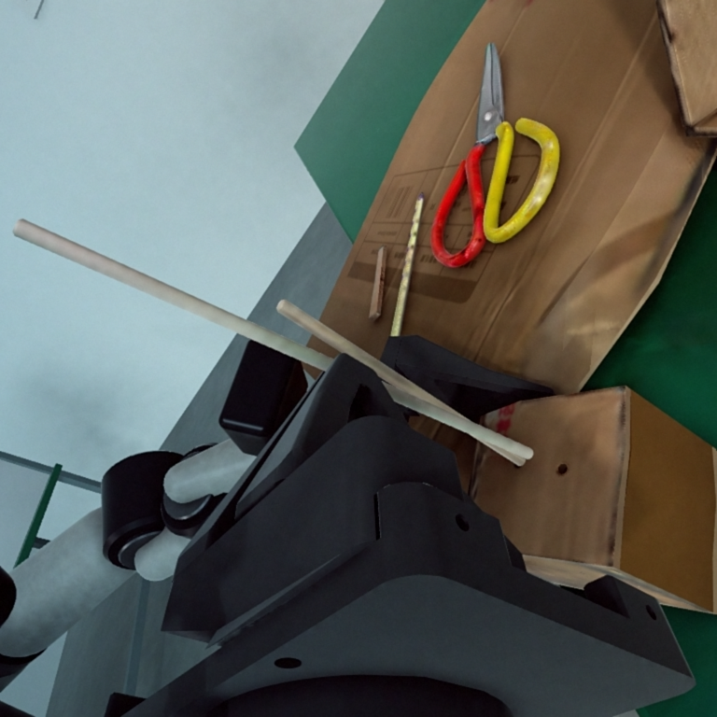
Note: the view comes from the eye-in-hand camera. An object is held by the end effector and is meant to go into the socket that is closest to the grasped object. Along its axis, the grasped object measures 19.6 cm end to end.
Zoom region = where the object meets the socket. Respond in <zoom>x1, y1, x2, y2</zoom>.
<zoom>470, 400, 600, 530</zoom>
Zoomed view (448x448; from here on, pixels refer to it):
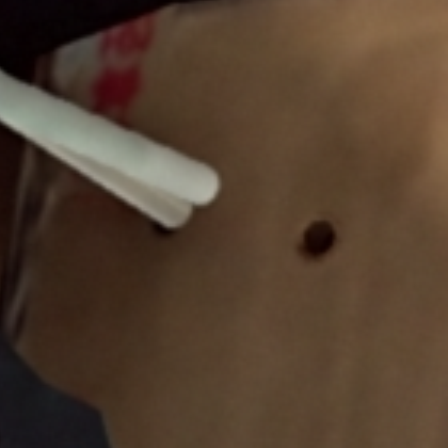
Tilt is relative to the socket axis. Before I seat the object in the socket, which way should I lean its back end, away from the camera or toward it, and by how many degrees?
Away from the camera, by 4 degrees.
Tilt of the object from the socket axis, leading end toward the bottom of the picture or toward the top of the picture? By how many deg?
up, 3°
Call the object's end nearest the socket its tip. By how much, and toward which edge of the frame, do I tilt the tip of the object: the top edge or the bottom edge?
3° toward the bottom edge
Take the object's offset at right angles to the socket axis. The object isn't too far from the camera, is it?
Yes, it is.
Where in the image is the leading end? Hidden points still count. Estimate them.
[205, 186]
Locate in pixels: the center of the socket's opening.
[318, 237]
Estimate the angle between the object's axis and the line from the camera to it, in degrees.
38°
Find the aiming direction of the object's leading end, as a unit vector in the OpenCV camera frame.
[0.77, 0.36, 0.52]
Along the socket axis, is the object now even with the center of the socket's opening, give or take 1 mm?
no
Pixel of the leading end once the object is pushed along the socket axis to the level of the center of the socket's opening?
[261, 216]
